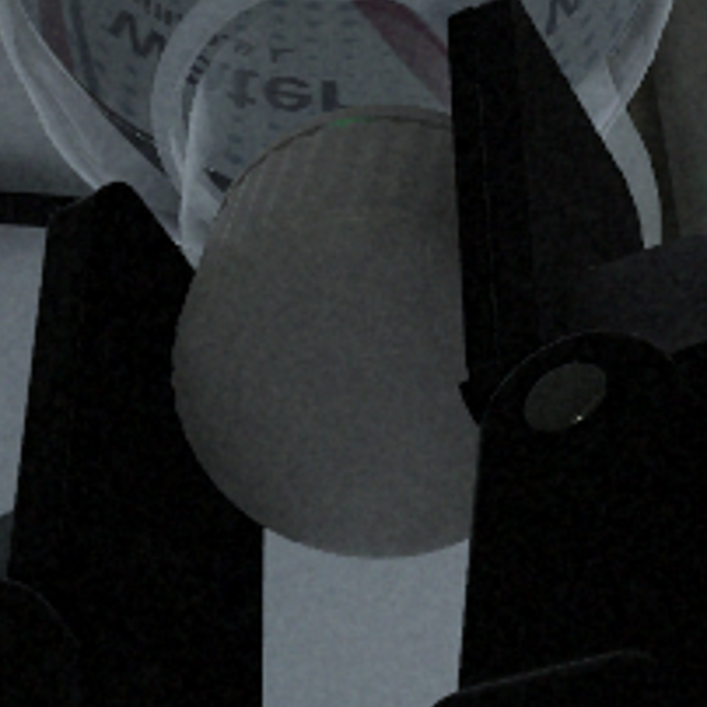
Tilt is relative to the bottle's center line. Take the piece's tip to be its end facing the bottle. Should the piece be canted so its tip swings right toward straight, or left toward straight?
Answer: Left
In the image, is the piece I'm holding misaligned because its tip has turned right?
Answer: Yes
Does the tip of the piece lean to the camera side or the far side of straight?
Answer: It leans to the far side, by 9°.
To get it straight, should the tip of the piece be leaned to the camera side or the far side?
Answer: Lean it 9° to the camera side.
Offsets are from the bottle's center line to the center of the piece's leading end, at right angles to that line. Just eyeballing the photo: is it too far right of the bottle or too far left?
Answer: It's too far right.
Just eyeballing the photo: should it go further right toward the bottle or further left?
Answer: It should go further left.
